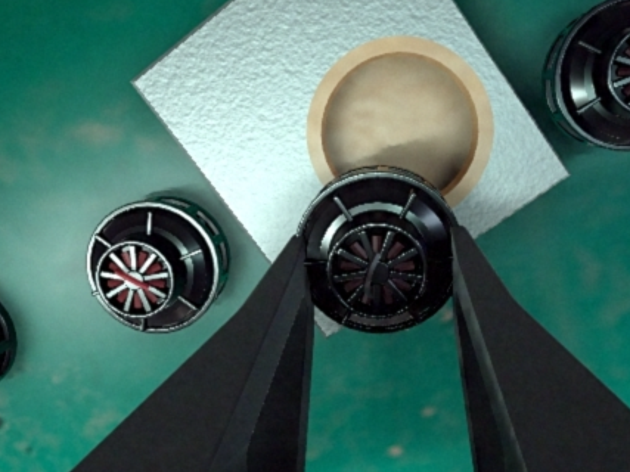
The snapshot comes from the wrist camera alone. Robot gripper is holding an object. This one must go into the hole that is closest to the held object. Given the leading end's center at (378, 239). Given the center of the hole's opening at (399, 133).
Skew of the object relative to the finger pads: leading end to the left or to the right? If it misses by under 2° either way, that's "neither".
neither
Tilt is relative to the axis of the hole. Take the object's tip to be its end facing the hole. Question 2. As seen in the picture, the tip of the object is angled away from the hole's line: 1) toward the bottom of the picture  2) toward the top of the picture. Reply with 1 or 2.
2
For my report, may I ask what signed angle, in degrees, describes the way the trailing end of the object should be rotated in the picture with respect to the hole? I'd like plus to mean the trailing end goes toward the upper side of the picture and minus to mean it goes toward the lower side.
+3.8°
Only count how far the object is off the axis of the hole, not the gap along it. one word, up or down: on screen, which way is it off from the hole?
down
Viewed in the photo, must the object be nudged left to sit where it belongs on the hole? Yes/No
No
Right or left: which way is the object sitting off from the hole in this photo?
left
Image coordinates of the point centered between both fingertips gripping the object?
(379, 247)
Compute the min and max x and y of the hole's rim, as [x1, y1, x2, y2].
[320, 51, 478, 211]
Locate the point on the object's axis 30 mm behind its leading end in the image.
(376, 278)
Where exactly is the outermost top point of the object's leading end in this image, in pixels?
(379, 163)
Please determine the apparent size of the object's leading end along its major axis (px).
153 px
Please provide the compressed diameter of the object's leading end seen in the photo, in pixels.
146 px
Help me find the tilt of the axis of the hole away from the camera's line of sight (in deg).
1.9°
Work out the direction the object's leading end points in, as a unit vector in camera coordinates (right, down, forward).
[0.07, -0.25, 0.96]
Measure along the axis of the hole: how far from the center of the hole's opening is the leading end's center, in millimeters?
Unclear from nearly end-on: about 1 to 17 mm. A side view would settle it.
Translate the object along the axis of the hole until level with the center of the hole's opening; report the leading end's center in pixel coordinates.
(379, 236)
